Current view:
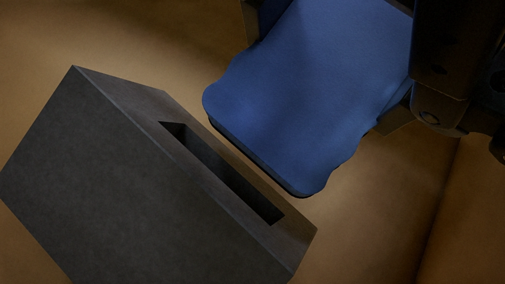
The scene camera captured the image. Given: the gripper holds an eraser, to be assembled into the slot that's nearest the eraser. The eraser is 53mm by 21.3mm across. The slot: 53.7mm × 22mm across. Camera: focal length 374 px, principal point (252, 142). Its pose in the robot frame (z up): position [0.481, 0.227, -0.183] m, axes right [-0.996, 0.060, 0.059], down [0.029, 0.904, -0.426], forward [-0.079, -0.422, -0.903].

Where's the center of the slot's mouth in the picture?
(222, 169)

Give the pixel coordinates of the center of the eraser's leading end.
(250, 156)

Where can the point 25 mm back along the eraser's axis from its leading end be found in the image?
(295, 105)

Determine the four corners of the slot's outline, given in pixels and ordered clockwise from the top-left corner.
(156, 119), (184, 123), (285, 215), (271, 227)

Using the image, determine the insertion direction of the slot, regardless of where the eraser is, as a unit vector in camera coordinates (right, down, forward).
[-0.62, 0.77, 0.17]

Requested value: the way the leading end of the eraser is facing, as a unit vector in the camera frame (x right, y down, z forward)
[-0.66, 0.74, -0.12]

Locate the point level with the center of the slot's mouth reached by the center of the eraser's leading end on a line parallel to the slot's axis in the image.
(233, 177)

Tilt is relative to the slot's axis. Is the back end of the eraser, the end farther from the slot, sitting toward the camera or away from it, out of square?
Away from it

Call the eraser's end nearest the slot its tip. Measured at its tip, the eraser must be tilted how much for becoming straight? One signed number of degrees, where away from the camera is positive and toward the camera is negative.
+17°

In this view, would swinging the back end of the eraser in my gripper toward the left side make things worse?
No

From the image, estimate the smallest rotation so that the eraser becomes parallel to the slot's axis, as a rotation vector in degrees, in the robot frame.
[-12, 12, -1]

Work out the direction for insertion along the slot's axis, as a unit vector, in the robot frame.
[0.63, 0.58, -0.52]

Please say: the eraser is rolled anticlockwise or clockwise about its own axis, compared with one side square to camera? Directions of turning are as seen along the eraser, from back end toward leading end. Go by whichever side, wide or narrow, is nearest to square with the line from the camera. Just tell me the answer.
Clockwise

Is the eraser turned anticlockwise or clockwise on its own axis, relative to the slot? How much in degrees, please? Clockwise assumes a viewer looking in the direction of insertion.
Anticlockwise, 5°

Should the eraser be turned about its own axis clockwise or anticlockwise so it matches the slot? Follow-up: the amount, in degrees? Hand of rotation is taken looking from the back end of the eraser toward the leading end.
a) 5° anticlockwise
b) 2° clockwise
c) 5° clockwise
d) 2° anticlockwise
c
